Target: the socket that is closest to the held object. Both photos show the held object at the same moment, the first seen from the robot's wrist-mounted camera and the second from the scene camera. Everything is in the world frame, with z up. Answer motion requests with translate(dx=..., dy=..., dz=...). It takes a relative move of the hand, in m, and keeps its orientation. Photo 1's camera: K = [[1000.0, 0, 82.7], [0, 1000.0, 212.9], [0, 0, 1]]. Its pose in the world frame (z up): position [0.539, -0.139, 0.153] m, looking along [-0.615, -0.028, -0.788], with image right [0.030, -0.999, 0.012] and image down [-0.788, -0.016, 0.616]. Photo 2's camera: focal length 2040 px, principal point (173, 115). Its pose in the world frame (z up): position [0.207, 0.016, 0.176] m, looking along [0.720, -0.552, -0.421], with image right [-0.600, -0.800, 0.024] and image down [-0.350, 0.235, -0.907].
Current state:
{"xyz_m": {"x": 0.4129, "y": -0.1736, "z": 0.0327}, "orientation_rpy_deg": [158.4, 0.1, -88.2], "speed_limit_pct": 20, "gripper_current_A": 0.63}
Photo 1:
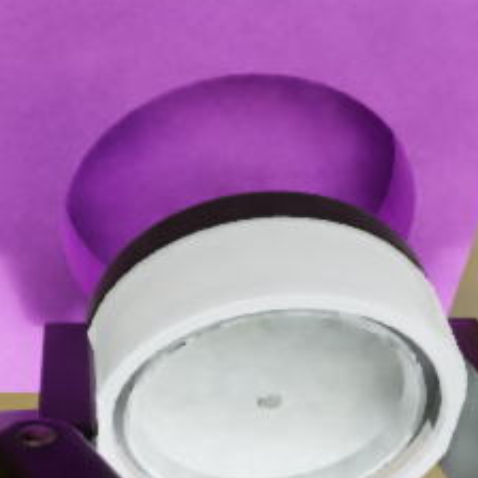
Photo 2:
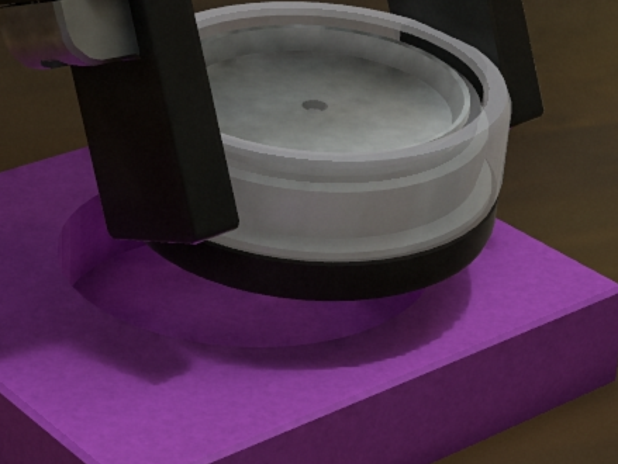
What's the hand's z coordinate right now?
0.0327
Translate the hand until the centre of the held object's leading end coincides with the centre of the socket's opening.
translate(dx=0.0113, dy=0.0027, dz=-0.0115)
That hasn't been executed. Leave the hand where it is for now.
translate(dx=0.0000, dy=0.0000, dz=0.0000)
